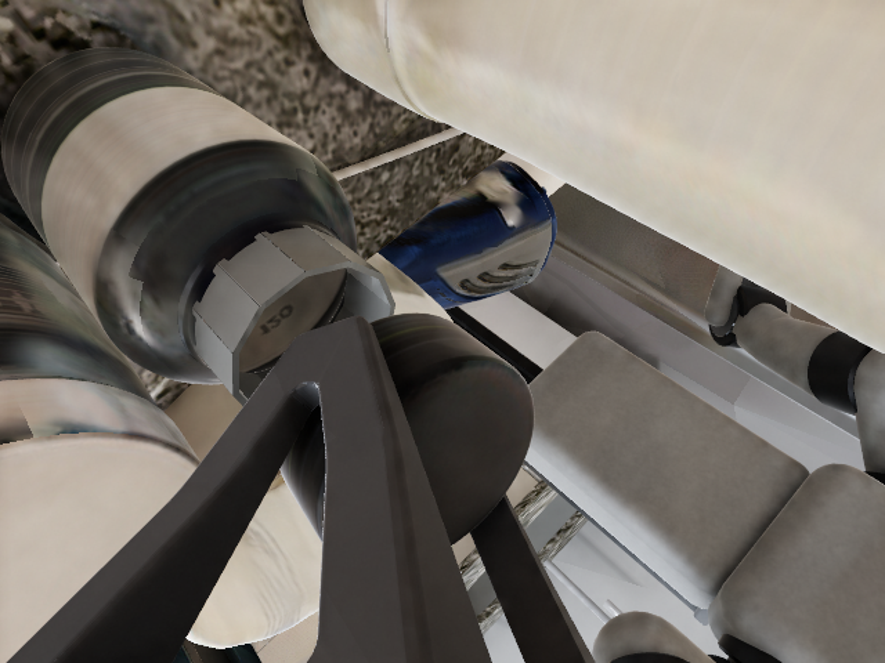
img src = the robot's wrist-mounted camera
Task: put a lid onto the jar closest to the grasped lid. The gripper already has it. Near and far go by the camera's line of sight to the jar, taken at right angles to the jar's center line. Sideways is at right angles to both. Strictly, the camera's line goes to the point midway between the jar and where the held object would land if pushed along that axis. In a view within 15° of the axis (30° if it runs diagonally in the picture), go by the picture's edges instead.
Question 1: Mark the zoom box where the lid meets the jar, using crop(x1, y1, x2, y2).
crop(190, 180, 560, 550)
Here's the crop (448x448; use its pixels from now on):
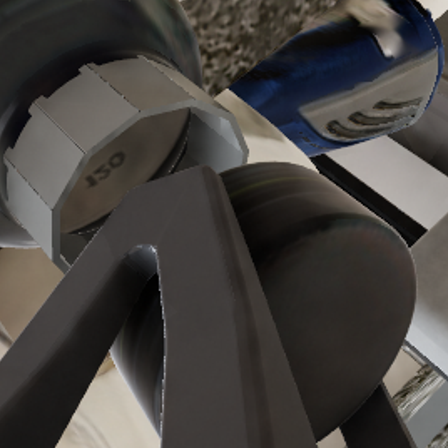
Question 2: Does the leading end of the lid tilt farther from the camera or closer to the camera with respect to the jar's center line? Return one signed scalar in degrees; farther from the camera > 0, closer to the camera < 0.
13
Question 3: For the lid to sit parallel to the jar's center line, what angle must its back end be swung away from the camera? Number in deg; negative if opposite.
13
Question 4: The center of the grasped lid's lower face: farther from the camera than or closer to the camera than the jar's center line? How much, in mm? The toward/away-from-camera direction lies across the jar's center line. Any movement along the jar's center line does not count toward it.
5.9 mm farther
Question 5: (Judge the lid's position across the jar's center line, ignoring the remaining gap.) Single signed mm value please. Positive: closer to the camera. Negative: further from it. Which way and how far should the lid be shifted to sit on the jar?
5.9
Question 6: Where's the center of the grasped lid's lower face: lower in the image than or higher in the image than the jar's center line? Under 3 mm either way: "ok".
ok
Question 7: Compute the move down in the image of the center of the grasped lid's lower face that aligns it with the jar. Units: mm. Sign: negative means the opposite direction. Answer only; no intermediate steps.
-0.6
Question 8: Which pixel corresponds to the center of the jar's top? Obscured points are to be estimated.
(157, 202)
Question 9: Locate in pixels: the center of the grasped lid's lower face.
(236, 283)
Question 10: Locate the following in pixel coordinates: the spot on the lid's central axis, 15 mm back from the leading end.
(283, 335)
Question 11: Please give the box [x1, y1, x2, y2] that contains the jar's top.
[51, 100, 247, 292]
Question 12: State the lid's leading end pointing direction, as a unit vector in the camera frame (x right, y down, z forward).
[-0.55, -0.44, 0.71]
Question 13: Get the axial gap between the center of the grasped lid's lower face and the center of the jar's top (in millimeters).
20.0
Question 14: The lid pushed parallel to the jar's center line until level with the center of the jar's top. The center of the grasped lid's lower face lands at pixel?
(170, 218)
